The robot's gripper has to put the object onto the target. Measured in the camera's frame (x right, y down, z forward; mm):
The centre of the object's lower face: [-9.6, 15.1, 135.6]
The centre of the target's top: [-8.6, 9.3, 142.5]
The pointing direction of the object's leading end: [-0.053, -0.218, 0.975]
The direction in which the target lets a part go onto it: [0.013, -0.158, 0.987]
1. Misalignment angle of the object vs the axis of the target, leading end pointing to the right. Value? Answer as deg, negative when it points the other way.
-3.7
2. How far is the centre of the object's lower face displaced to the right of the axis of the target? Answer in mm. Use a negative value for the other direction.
-0.9
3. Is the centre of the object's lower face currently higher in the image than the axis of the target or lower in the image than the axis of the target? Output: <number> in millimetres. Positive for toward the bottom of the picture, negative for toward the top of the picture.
4.7
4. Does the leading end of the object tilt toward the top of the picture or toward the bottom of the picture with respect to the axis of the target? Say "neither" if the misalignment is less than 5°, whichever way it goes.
neither
